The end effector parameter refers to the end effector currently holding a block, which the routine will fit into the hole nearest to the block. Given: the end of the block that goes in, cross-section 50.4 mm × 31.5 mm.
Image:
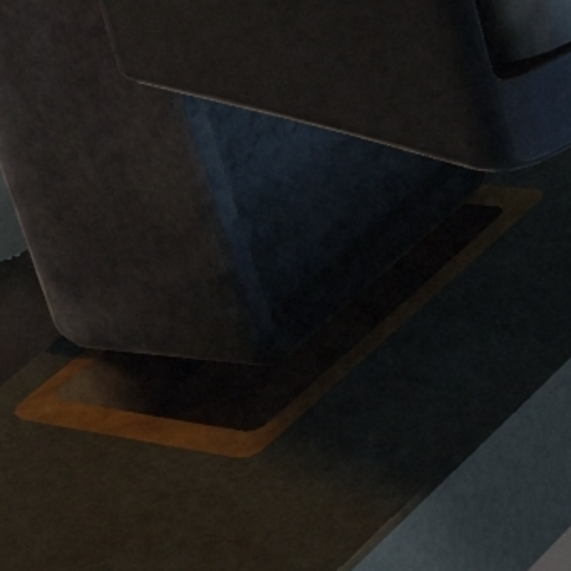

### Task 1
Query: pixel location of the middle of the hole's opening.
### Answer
(281,301)
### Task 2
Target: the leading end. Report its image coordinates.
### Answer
(285,268)
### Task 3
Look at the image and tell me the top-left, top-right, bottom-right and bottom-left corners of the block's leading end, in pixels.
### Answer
(70,355), (297,173), (496,182), (272,377)
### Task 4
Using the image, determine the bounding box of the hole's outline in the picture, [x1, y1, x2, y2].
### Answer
[47, 188, 509, 433]
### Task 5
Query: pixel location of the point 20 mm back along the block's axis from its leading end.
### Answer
(239,118)
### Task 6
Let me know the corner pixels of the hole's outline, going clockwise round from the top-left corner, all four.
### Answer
(47,398), (302,188), (509,207), (256,433)
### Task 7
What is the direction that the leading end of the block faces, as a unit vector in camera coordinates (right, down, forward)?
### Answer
[0.30, 0.89, 0.35]
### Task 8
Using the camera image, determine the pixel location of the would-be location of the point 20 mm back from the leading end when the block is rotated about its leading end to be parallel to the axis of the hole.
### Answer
(240,120)
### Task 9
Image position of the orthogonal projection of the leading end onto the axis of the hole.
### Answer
(276,286)
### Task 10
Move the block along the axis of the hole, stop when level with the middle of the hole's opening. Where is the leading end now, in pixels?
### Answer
(290,283)
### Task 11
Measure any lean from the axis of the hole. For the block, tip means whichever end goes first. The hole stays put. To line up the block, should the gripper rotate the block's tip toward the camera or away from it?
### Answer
Rotate the tip 2° away from the camera.
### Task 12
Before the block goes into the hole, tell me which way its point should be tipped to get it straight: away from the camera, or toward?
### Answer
Away
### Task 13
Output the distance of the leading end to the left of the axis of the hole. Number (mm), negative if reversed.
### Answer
-1.7
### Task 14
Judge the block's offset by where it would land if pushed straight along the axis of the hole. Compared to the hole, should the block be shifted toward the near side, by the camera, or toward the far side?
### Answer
Toward the near side, 4.0 mm.
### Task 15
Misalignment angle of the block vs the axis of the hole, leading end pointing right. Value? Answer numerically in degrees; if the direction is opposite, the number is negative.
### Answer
0
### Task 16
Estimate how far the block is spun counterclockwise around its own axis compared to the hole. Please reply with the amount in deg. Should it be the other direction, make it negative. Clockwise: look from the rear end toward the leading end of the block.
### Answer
1
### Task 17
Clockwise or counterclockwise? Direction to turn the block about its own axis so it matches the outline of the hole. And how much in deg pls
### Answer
clockwise, 1°
